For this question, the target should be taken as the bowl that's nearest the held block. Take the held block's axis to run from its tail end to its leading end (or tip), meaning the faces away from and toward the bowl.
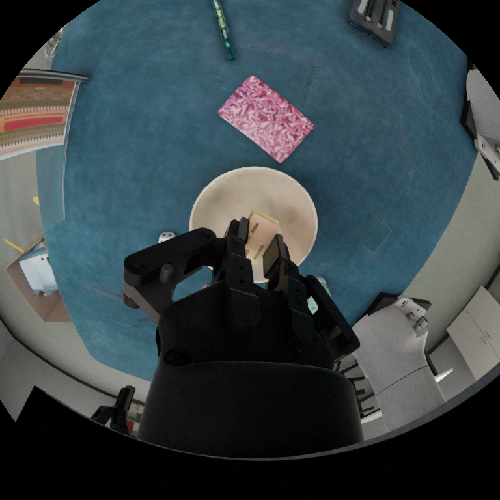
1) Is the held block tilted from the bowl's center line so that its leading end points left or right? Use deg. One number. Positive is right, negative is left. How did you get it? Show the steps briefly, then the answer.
Leading end at (255, 234)
10 mm back along its center line: (255, 239)
If it were straight, that would be at (255, 240)
The difference has a component of 0.4 px left
At about 1.21 px/mm, that's 0.4 / 1.21 = 0.3 mm
Its tail end leans asin(0.3 / 10) = 2° that way, so its leading end points right
Answer: 2
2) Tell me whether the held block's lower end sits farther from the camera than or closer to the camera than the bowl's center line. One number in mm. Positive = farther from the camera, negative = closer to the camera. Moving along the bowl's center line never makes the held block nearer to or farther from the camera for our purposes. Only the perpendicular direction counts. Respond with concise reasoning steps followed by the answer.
Leading end at (255, 234), bowl at (254, 233)
Gap along the axis ≈ 2.4 mm
Pushed straight in, it lands at (255, 233)
Its miss has a component of 0.4 px farther from the camera
Scale that way ≈ 1.02 px/mm
Offset = 0.4 / 1.02 = 0.4 mm
Answer: 0.4
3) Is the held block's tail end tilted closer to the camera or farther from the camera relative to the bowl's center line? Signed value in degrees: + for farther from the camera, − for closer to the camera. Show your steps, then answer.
If it were straight, the held block would be seen about 27° from end-on
It's seen about 25° from end-on
Its tail end leans 27 - 25 = 2° closer to the camera, so its leading end points farther from the camera
Answer: -2
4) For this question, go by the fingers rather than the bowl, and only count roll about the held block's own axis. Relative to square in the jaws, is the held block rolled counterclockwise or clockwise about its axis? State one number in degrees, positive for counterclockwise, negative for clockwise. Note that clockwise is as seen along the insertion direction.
0
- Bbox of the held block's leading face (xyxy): [231, 207, 280, 258]
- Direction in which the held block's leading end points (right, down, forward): [0.01, -0.49, 0.87]
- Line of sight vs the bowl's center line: 26°
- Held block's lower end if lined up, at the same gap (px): (254, 234)
